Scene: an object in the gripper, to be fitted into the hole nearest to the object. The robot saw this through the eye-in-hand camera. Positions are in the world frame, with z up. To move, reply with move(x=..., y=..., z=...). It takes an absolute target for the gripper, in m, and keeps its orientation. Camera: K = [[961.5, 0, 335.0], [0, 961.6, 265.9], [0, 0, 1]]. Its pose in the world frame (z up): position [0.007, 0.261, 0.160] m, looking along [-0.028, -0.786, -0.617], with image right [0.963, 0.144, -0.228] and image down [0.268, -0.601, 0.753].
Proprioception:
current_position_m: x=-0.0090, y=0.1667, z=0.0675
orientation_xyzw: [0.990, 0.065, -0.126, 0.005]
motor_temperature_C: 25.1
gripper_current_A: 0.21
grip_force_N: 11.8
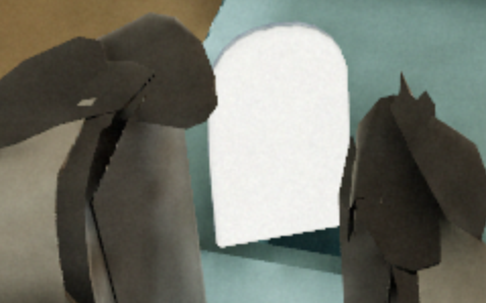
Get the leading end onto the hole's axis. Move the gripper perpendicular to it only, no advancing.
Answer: move(x=-0.0009, y=0.1676, z=0.0649)
